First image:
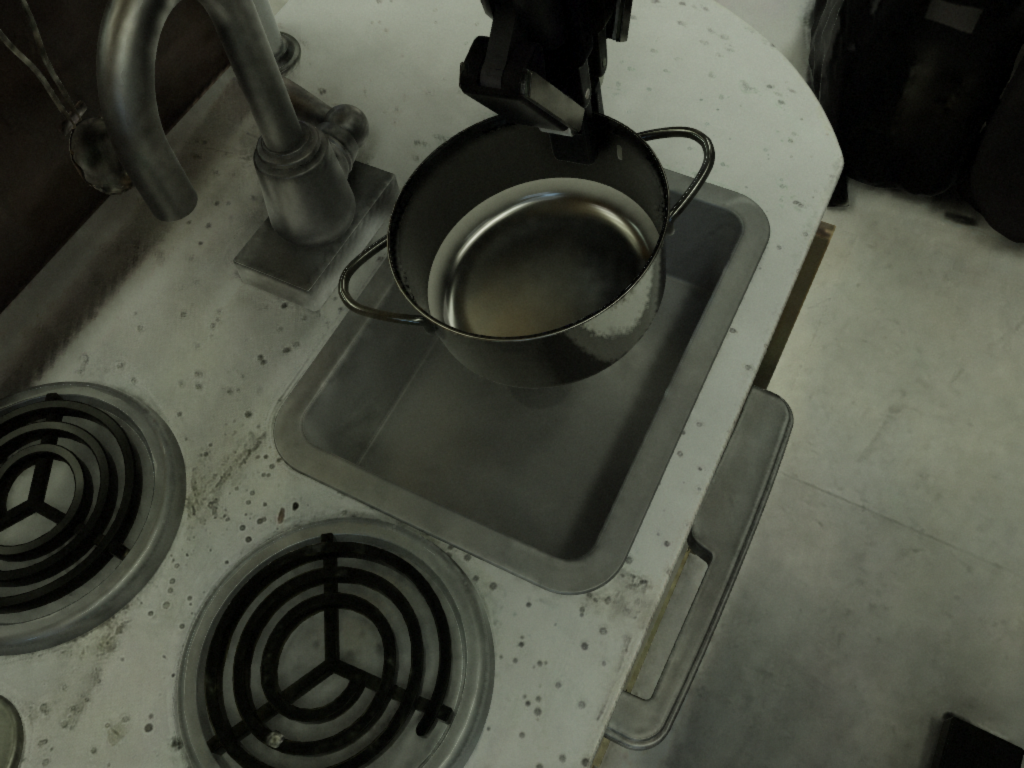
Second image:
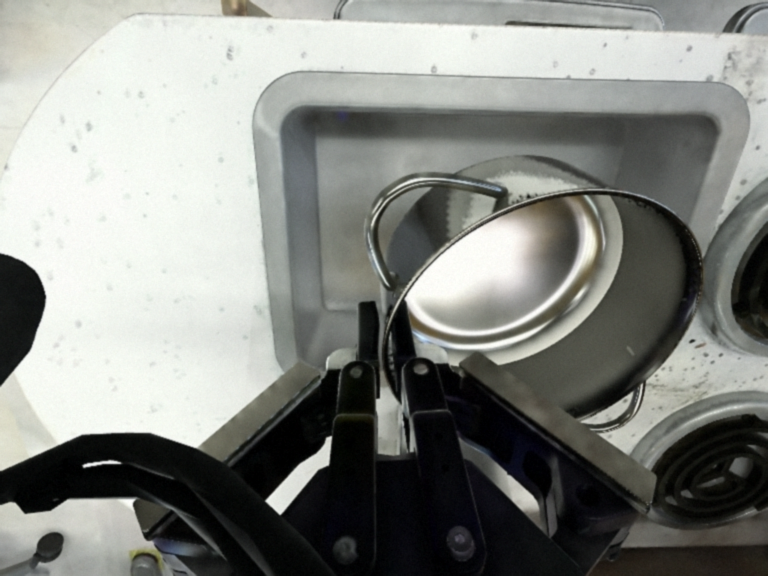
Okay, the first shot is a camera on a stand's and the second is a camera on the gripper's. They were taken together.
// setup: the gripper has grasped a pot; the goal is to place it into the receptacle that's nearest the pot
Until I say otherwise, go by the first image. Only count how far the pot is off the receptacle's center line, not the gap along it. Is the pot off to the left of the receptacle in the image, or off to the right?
It's off to the right.
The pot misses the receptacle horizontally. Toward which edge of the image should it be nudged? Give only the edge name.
left
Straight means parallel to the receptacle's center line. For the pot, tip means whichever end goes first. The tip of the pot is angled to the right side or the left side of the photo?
It is angled to the right side.
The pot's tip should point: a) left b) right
a
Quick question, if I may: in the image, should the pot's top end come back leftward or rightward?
It should come back 10° rightward.
